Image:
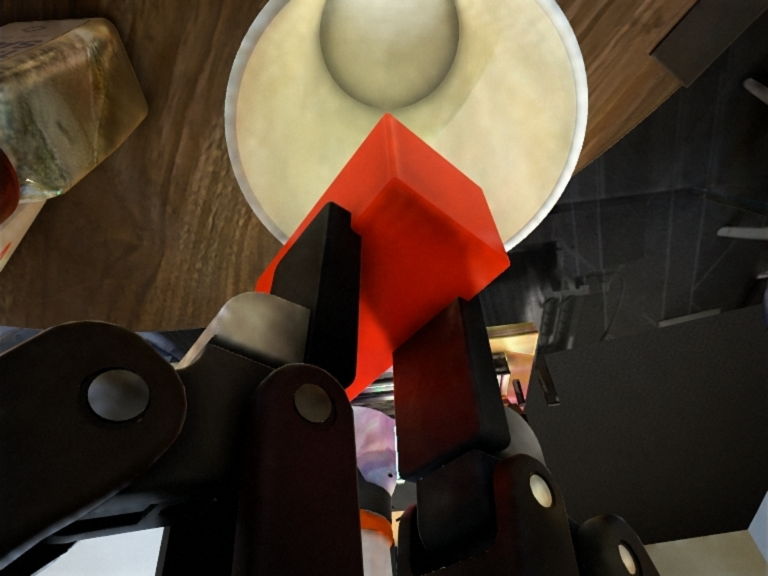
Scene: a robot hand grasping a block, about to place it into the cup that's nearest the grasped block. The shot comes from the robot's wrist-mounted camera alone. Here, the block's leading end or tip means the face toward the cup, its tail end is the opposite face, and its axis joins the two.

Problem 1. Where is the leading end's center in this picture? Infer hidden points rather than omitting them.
(362, 237)

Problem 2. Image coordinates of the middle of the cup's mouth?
(407, 154)

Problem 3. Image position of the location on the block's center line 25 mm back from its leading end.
(363, 306)

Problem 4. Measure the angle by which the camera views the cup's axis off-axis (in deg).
26.0 degrees

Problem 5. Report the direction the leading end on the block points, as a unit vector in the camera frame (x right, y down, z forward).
[-0.04, -0.67, 0.75]

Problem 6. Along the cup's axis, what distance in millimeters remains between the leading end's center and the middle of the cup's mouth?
12.6 mm

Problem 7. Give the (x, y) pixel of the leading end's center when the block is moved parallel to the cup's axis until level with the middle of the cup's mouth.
(362, 210)

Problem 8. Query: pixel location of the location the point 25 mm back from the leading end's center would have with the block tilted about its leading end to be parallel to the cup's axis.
(362, 306)

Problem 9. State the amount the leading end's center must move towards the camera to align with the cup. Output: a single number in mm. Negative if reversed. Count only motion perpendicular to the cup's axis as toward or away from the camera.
+15.3

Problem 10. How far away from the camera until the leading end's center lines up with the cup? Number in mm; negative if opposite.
-15.3

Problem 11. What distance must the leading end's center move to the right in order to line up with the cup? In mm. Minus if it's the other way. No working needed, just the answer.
+12.5

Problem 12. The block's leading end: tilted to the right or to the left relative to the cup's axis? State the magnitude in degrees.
left, 0.7 degrees

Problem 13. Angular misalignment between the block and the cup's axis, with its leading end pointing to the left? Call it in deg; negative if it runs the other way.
+0.7
